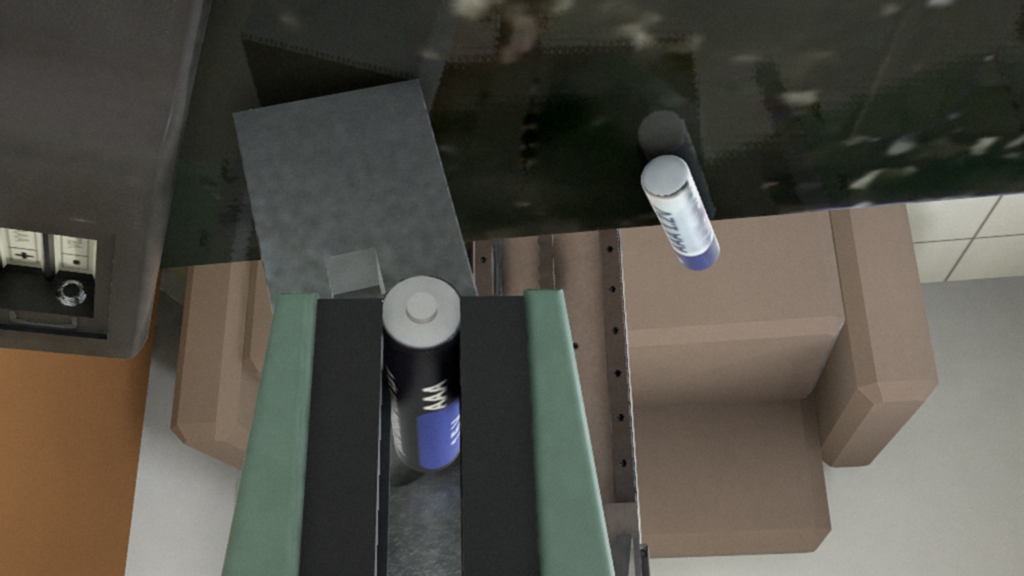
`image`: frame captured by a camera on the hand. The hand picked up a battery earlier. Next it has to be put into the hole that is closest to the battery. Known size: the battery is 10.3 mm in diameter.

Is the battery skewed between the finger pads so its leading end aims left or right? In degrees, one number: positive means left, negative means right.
0
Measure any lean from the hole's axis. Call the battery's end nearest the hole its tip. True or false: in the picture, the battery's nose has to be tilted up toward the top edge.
True
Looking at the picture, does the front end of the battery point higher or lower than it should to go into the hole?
lower
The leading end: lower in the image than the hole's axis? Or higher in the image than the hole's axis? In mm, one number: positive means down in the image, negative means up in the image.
-0.2
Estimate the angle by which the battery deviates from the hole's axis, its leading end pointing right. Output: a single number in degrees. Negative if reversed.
1
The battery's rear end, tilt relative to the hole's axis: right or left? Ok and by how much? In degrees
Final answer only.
1° left
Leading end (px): (428, 442)
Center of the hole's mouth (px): (394, 447)
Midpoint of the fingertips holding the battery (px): (423, 354)
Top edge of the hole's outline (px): (396, 409)
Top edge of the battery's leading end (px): (429, 411)
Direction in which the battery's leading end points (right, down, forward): [-0.06, 0.49, 0.87]
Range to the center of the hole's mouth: 15.7 cm
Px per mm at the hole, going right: 6.4
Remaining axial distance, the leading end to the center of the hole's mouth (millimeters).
Can't tell exactly from nearly end-on: about 0 to 17 mm. A look from the side would help.
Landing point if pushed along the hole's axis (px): (428, 447)
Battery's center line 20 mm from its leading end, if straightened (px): (428, 409)
